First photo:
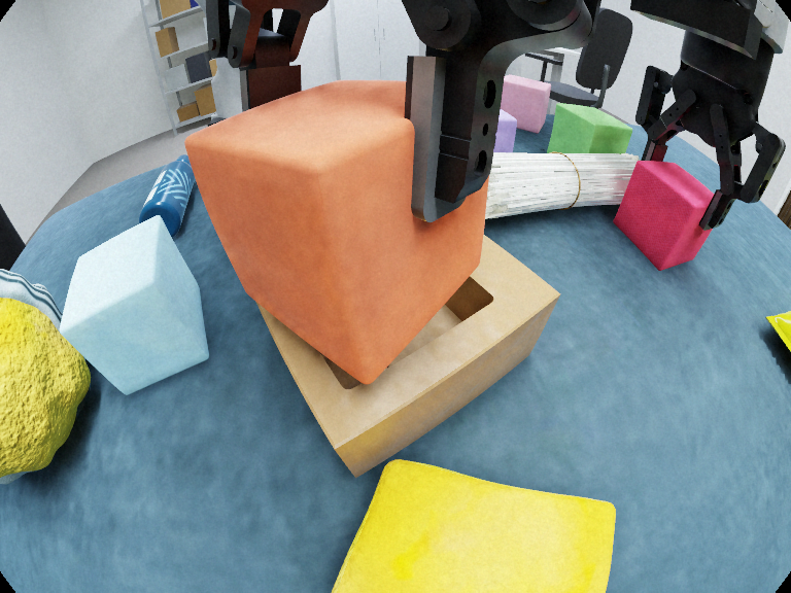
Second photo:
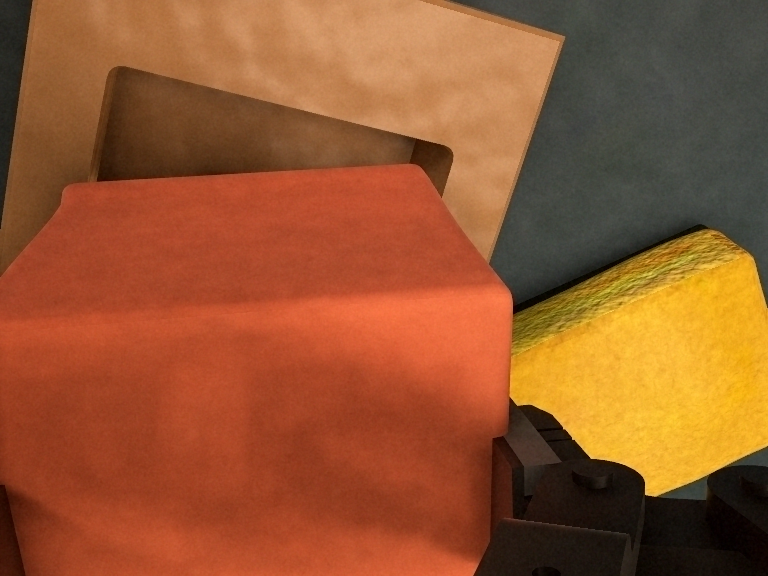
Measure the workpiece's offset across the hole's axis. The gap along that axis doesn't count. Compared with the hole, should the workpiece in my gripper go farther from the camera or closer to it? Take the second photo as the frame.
It should go closer to the camera.
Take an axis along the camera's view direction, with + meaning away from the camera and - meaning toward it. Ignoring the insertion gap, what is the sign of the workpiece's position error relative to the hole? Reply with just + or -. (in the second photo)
+
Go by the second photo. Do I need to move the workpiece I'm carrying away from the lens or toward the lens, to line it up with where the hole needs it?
I need to move it toward the lens.
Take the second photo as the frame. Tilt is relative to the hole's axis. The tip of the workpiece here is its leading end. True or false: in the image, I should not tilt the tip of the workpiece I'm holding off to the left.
False
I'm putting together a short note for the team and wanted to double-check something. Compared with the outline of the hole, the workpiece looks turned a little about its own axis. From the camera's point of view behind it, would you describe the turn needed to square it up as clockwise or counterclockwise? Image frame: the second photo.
Clockwise
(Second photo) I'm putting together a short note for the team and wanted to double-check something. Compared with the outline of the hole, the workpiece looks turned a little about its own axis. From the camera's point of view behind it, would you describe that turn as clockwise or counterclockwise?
Counterclockwise
